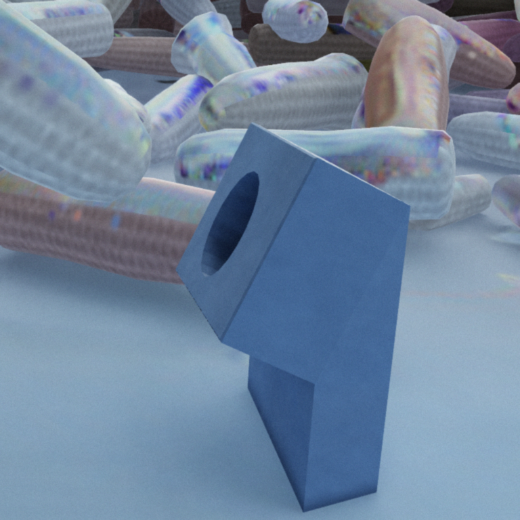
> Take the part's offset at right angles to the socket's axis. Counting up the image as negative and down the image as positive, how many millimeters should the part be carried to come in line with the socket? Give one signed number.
+1 mm
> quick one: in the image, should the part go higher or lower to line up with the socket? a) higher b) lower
b
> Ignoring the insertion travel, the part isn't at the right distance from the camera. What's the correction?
Bring it closer to the camera.
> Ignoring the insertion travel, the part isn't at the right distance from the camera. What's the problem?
It's too far from the camera.
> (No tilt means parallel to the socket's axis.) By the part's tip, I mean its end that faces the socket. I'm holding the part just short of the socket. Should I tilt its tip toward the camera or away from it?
Away from the camera.
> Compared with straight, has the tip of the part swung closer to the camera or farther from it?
closer
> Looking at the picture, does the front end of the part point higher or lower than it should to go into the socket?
lower
